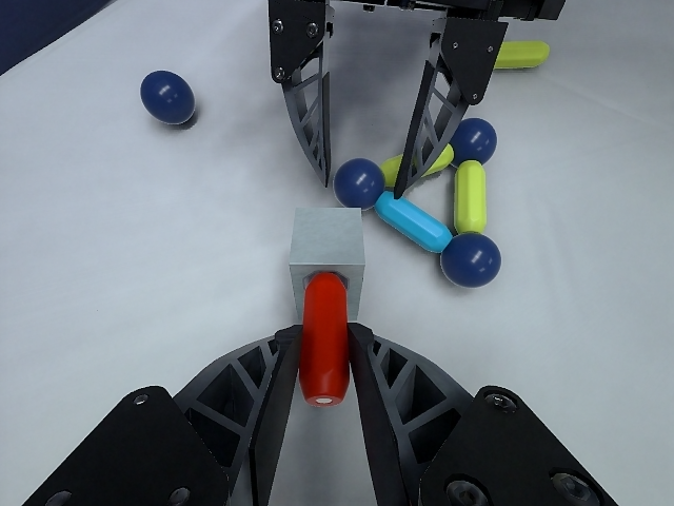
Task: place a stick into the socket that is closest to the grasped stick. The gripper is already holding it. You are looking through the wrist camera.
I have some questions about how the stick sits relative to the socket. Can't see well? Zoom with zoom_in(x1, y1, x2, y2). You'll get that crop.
zoom_in(200, 180, 470, 450)
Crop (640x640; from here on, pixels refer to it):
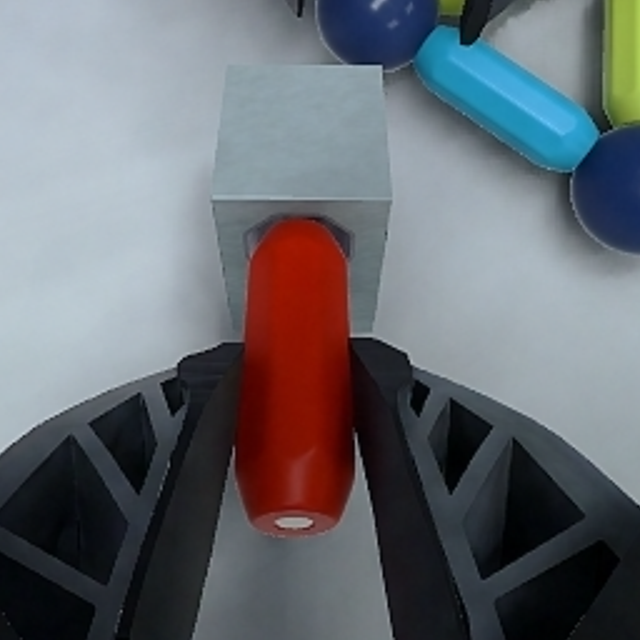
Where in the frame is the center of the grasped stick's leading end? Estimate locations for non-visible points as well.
(298, 238)
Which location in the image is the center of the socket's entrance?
(299, 246)
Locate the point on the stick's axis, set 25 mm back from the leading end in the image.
(296, 355)
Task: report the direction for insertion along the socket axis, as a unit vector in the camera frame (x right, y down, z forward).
[0.00, -0.76, 0.65]
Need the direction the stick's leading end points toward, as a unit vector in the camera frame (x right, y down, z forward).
[-0.01, -0.73, 0.68]
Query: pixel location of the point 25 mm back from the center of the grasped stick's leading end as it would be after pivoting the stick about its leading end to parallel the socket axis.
(295, 358)
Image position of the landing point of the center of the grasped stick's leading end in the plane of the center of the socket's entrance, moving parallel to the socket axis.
(298, 230)
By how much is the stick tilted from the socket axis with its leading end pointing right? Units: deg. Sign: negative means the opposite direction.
0
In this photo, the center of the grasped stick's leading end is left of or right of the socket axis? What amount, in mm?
0 mm
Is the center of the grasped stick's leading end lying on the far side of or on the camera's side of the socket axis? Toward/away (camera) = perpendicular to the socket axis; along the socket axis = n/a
Camera's side
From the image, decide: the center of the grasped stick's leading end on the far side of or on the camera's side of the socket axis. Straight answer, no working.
Camera's side
